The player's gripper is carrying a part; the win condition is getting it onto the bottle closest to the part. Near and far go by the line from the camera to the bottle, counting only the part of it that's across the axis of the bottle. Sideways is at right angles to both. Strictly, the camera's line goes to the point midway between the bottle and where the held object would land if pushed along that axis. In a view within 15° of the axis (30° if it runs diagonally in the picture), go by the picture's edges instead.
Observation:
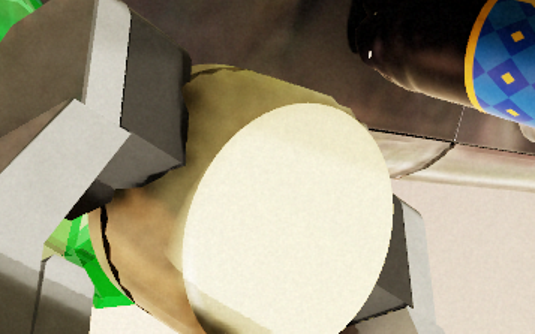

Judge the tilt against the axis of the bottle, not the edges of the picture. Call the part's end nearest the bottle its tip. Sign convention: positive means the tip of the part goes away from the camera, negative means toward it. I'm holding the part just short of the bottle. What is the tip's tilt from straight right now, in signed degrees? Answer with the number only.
13.1
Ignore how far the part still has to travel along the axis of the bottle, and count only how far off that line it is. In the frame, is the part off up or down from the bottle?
up
